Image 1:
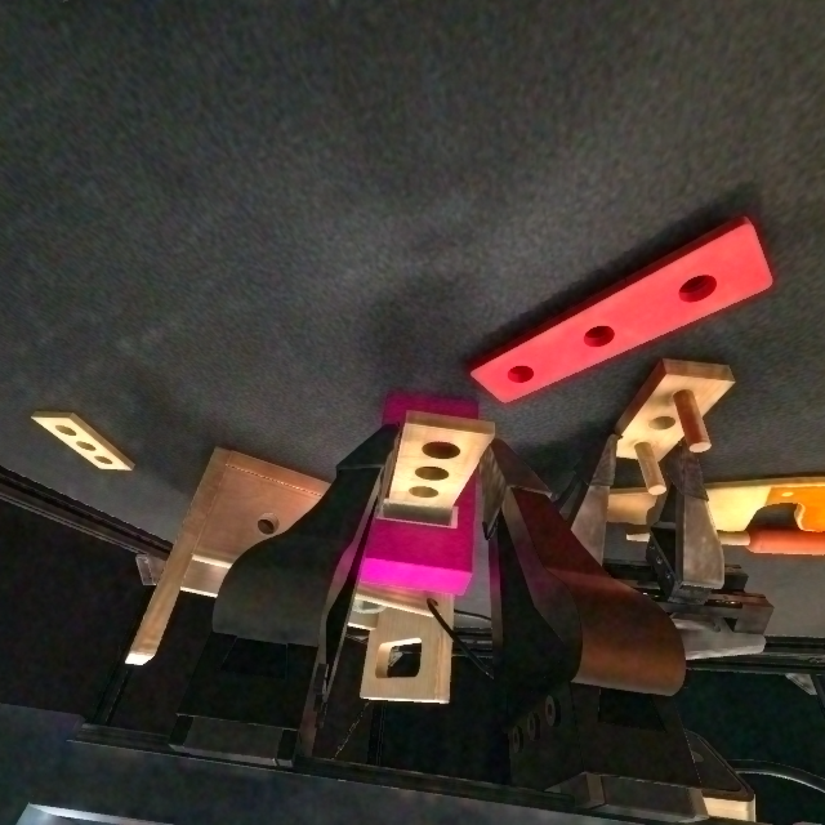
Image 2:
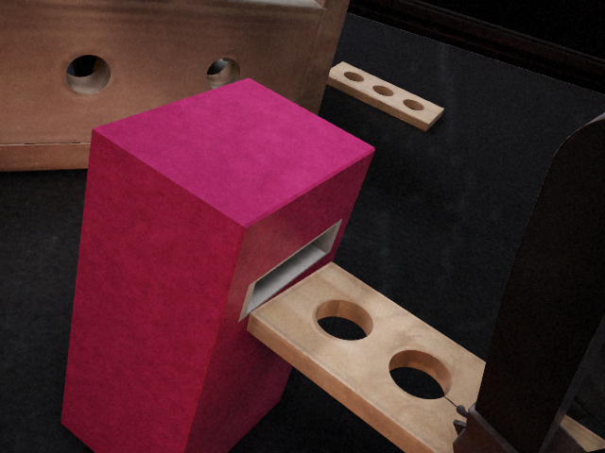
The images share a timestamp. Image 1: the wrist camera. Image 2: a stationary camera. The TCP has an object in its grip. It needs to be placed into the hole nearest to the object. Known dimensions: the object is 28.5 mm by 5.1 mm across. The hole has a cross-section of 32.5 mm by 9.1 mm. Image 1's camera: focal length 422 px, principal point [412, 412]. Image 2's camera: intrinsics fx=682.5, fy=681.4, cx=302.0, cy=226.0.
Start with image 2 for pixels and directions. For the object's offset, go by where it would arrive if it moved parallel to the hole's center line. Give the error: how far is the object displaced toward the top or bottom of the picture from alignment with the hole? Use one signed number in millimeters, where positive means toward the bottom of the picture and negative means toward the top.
+5.4 mm
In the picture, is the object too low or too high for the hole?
It's too low in the picture.
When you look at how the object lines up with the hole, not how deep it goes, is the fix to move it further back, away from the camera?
No
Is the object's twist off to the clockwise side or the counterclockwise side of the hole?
counterclockwise
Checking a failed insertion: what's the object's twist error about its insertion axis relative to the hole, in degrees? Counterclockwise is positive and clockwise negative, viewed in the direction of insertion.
2°
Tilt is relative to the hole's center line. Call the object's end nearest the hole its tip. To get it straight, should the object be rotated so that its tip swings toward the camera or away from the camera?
Toward the camera
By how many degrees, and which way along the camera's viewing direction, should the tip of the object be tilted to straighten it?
8° toward the camera
